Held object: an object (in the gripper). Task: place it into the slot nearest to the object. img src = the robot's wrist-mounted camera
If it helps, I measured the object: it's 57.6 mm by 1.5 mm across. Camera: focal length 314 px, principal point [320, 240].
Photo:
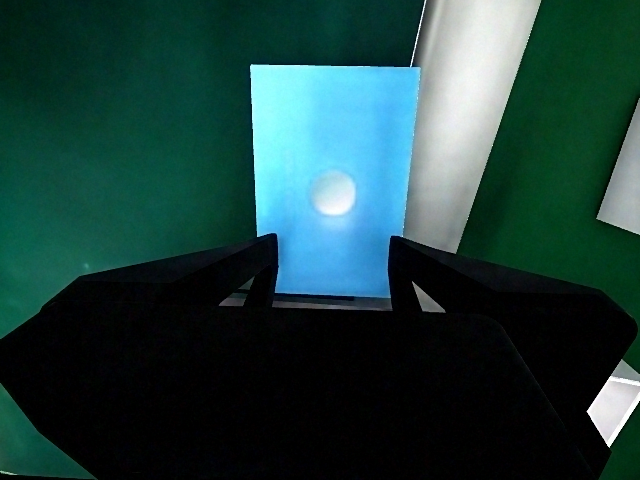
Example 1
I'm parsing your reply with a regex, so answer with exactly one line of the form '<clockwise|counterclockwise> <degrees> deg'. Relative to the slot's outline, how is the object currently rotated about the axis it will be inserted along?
counterclockwise 4 deg

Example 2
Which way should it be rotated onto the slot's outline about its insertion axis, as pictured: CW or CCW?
CW

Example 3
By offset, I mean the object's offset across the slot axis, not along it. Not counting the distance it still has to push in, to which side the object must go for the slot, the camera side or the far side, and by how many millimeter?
To the far side, 5 mm.

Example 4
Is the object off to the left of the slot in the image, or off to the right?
It's off to the right.

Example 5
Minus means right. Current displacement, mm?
-18 mm
